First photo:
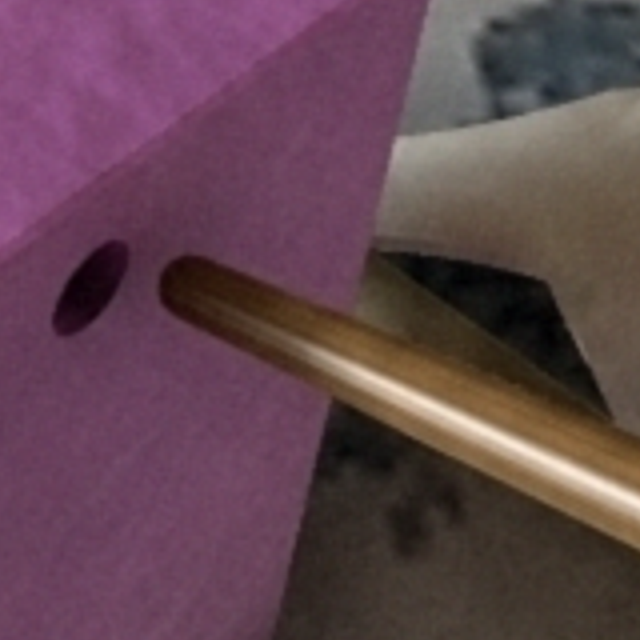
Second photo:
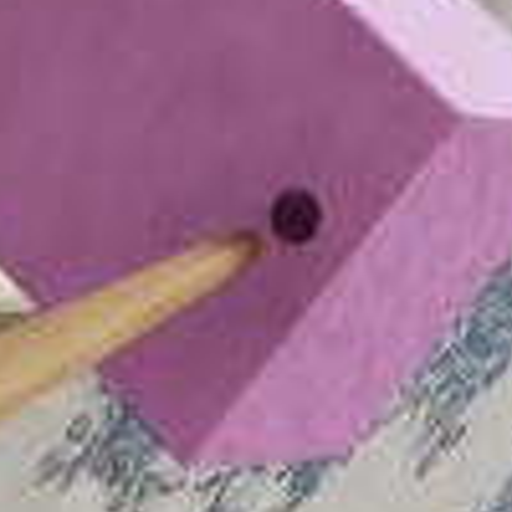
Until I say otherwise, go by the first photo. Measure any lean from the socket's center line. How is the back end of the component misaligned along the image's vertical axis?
Tilted up

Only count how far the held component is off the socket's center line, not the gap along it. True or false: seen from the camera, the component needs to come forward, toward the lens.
True

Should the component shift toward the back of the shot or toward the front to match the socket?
Toward the front

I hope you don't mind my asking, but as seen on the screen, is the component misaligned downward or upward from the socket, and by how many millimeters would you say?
Upward, 2.5 mm

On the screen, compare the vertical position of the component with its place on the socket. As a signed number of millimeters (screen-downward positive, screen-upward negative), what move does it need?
+2.5 mm

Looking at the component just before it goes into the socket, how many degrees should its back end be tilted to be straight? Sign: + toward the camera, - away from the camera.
-14.4°

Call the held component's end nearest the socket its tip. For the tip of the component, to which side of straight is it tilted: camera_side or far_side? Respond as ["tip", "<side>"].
["tip", "far_side"]

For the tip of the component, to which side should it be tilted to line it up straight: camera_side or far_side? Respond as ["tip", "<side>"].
["tip", "camera_side"]
